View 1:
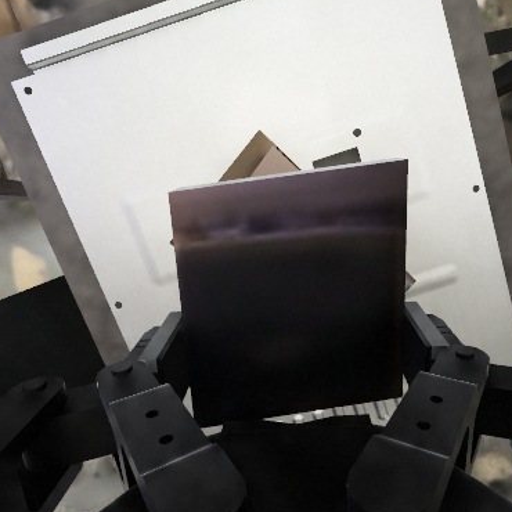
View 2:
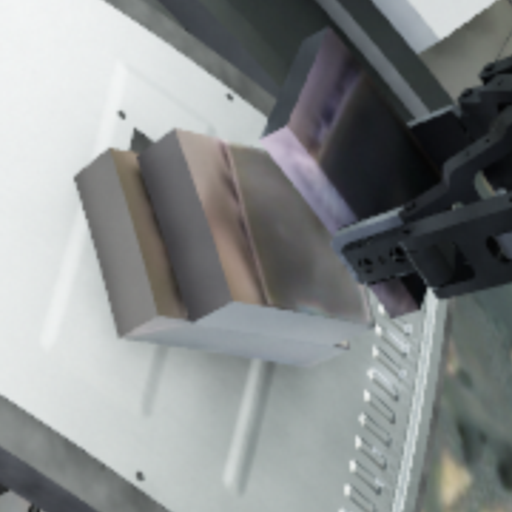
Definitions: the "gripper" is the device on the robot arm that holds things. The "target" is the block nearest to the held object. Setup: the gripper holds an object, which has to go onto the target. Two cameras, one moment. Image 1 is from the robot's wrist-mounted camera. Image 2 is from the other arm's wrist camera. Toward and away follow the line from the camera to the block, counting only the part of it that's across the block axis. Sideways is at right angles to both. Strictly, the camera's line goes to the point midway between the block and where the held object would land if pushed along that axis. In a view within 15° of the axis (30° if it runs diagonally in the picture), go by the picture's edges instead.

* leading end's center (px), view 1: x=292, y=289
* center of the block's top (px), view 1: x=293, y=274
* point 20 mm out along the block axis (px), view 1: x=293, y=283
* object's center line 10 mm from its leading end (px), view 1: x=292, y=299
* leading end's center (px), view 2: x=349, y=175
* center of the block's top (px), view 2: x=281, y=228
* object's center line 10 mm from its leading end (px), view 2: x=367, y=167
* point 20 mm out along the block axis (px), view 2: x=310, y=211
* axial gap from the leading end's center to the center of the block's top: 50.5 mm
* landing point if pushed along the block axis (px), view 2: x=273, y=219
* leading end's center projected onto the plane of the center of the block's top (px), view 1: x=292, y=264
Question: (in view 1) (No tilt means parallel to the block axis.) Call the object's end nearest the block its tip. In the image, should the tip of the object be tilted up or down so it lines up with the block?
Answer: down
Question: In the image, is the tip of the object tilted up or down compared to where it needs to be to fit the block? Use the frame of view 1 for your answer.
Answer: up
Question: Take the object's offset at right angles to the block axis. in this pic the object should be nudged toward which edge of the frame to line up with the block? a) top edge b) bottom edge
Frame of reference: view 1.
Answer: b
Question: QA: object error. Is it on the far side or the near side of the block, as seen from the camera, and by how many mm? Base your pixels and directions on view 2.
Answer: Near side, 1.3 mm
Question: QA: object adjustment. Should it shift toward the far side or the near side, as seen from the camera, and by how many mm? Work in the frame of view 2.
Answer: Far side, 1.3 mm
